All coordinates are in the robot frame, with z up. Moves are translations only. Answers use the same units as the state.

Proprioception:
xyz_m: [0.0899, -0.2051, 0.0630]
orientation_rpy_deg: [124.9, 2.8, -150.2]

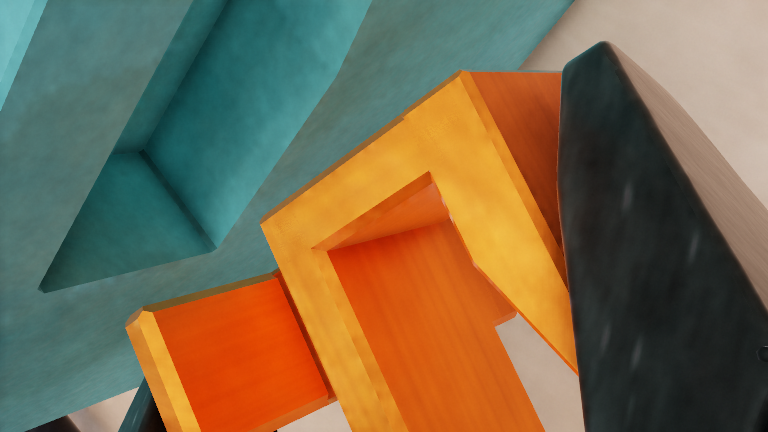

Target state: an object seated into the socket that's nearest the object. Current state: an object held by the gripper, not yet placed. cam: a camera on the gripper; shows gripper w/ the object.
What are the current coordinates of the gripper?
[0.0899, -0.2051, 0.0630]
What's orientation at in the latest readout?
[124.9, 2.8, -150.2]
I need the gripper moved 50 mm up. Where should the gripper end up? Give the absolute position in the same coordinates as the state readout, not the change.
[0.0899, -0.2051, 0.1130]
